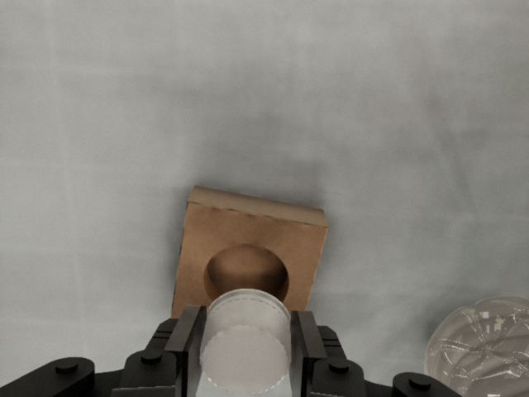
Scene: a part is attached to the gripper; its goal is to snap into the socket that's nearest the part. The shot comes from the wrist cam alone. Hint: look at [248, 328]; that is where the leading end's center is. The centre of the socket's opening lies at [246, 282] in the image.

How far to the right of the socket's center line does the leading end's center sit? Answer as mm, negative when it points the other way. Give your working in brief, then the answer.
Leading end at [248, 328], socket at [246, 282]
Gap along the axis ≈ 23.9 mm
Pushed straight in, it lands at [250, 291]
Its miss has a component of 5.1 px to the right
Scale that way ≈ 2.48 px/mm
Offset = 5.1 / 2.48 = 2.1 mm
So: 2.1
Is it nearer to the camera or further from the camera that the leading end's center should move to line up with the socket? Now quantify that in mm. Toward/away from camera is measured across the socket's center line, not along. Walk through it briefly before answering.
Leading end at [248, 328], socket at [246, 282]
Gap along the axis ≈ 23.9 mm
Pushed straight in, it lands at [250, 291]
Its miss has a component of 8.8 px further from the camera
Scale that way ≈ 2.15 px/mm
Offset = 8.8 / 2.15 = 4.1 mm
So: 4.1 mm nearer
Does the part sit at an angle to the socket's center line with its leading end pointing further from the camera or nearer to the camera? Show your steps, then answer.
Leading end at [248, 328]
10 mm back along its center line: [246, 345]
If it were straight, that would be at [246, 346]
The difference has a component of 1.5 px nearer to the camera
At about 2.46 px/mm, that's 1.5 / 2.46 = 0.6 mm
Its tail end leans asin(0.6 / 10) = 3° that way, so its leading end points further from the camera
So: Further
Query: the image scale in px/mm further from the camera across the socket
2.2
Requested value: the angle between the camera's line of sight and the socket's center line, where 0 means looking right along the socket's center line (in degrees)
31
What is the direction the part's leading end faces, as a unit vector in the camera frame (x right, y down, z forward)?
[0.01, -0.30, 0.96]
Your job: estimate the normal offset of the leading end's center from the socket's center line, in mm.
4.6
